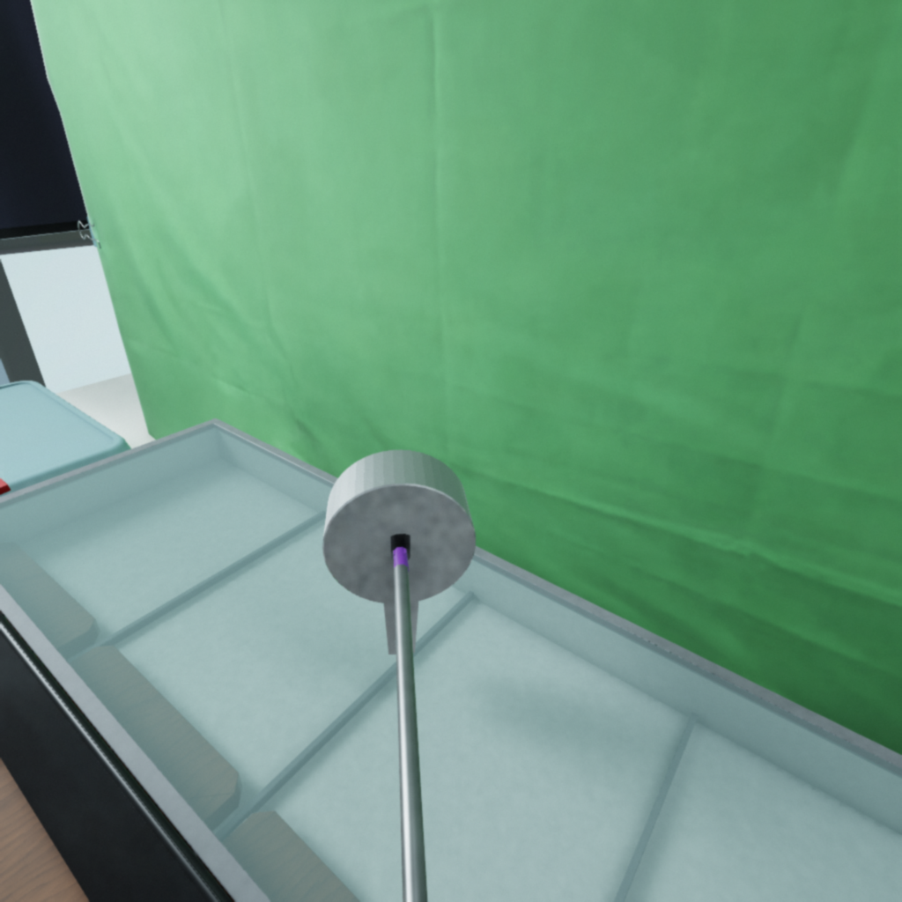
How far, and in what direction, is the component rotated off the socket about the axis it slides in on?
5 degrees counterclockwise

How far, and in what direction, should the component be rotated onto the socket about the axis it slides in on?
5 degrees clockwise

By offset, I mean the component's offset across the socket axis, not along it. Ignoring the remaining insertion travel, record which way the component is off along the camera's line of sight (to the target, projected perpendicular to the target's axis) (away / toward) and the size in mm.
Toward, 5 mm
